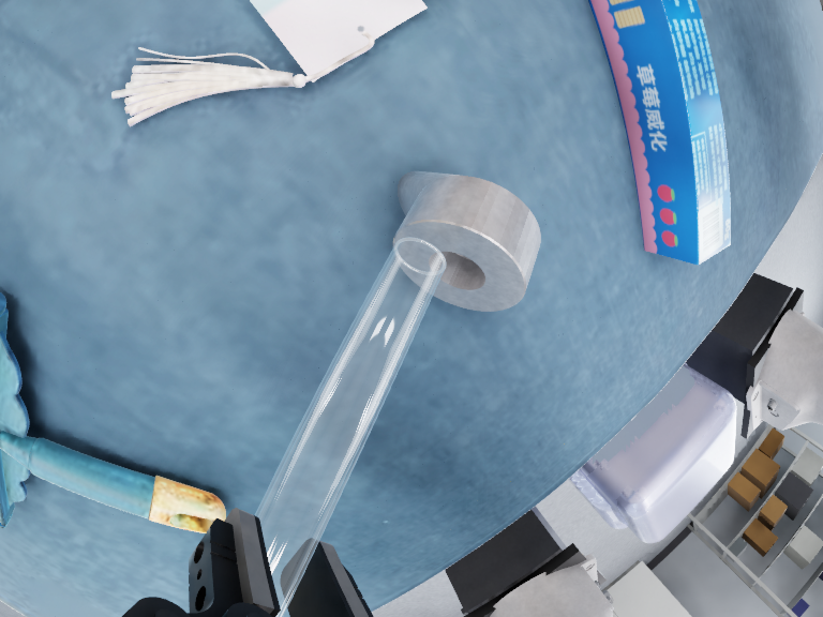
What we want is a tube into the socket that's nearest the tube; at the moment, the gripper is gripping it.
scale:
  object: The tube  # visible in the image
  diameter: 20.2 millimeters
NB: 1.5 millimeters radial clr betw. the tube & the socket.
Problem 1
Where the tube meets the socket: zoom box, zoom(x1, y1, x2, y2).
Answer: zoom(280, 220, 570, 510)
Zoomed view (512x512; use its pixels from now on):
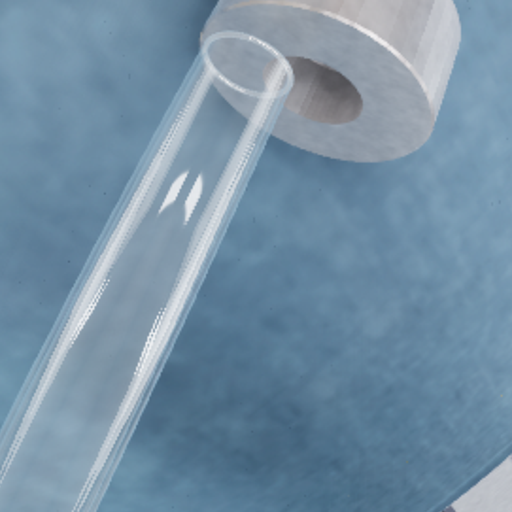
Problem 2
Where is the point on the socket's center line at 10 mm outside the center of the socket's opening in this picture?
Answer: [295, 128]
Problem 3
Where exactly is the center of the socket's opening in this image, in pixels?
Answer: [312, 91]
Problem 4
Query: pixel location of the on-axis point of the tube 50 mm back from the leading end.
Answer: [141, 278]
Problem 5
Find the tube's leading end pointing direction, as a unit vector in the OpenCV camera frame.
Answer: [0.39, -0.81, 0.44]
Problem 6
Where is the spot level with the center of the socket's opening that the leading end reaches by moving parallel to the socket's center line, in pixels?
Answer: [257, 45]
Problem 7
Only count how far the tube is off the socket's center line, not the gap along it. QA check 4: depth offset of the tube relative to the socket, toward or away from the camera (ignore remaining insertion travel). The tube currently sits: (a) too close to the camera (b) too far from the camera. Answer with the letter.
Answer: a
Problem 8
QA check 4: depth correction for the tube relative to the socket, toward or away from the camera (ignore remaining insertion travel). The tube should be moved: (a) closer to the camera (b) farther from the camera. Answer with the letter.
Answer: b
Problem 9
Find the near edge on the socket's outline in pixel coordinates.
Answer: [327, 65]
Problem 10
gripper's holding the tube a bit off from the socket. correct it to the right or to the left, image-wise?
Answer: to the right
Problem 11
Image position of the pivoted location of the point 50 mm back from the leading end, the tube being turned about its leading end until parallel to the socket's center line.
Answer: [138, 278]
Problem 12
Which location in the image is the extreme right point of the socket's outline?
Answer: [359, 115]
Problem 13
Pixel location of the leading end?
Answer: [248, 63]
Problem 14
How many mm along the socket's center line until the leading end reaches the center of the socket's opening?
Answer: 5.0 mm
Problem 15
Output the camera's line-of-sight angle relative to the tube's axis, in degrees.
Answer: 57°
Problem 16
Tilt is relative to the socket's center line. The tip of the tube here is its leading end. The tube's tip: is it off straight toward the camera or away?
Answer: Away, by 2°.
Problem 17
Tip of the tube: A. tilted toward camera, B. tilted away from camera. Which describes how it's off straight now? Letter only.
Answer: B
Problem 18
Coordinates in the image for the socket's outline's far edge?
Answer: [298, 114]
